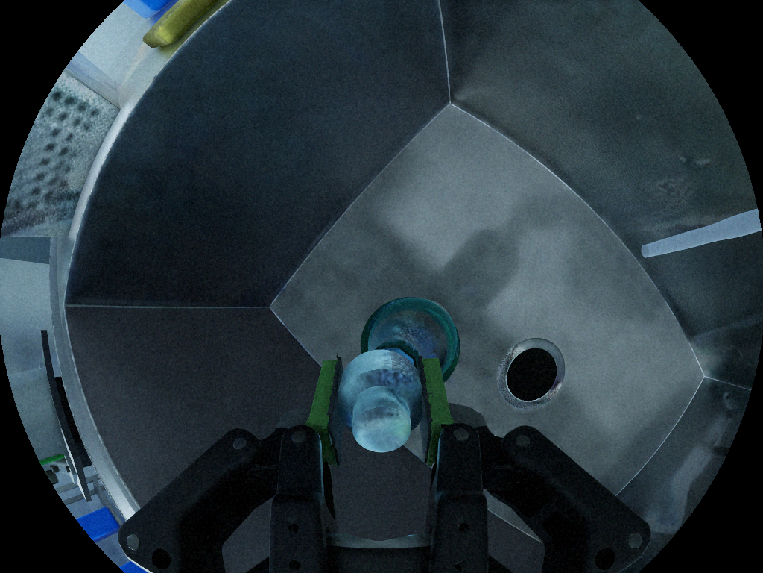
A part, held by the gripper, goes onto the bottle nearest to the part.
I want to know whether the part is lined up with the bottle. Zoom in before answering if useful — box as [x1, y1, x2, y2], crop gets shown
[320, 330, 450, 460]
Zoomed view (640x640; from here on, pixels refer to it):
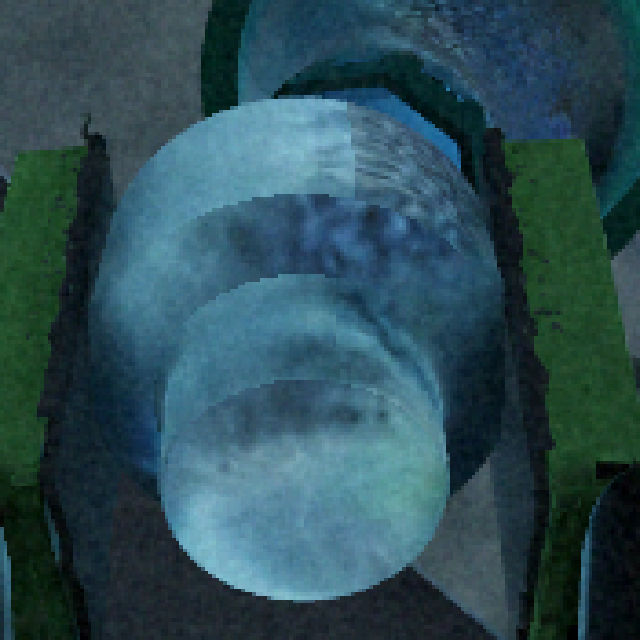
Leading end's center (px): (299, 272)
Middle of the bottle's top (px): (351, 200)
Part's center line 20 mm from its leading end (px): (302, 384)
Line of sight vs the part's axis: 26°
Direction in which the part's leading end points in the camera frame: [-0.01, -0.08, 1.00]
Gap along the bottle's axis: 24.5 mm
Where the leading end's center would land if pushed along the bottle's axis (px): (353, 205)
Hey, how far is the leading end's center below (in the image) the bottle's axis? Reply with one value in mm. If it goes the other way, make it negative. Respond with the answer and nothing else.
0.5
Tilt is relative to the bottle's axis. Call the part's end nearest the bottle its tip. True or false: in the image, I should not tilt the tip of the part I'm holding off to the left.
True
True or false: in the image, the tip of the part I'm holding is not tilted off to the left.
False
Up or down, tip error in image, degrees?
Up 8°
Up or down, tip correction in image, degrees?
Down 8°
